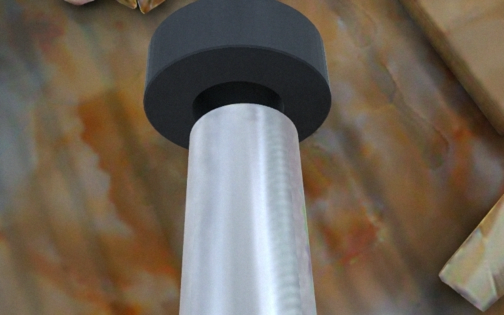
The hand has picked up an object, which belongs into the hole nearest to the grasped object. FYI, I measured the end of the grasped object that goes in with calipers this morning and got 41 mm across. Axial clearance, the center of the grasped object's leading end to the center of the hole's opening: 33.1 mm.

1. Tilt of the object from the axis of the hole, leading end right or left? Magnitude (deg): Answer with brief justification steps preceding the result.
Leading end at (243, 138)
50 mm back along its center line: (246, 258)
If it were straight, that would be at (247, 264)
The difference has a component of 1.0 px left
At about 3.05 px/mm, that's 1.0 / 3.05 = 0.3 mm
Its rear end leans asin(0.3 / 50) = 0° that way
Final answer: 0°

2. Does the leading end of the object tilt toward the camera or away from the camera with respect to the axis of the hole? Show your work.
If it were straight, the object would be seen about 57° from end-on
It's seen about 52° from end-on
Its rear end leans 57 - 52 = 5° toward the camera, so its leading end points away from the camera
Final answer: away

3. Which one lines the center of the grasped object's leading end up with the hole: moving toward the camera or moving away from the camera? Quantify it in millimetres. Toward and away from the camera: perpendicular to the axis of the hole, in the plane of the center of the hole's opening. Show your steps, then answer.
Leading end at (243, 138), hole at (238, 110)
Gap along the axis ≈ 33.1 mm
Pushed straight in, it lands at (241, 71)
Its miss has a component of 39.4 px toward the camera
Scale that way ≈ 1.42 px/mm
Offset = 39.4 / 1.42 = 27.7 mm
Final answer: 27.7 mm away
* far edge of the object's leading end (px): (244, 169)
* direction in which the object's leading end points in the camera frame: [-0.03, -0.81, 0.59]
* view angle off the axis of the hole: 54°
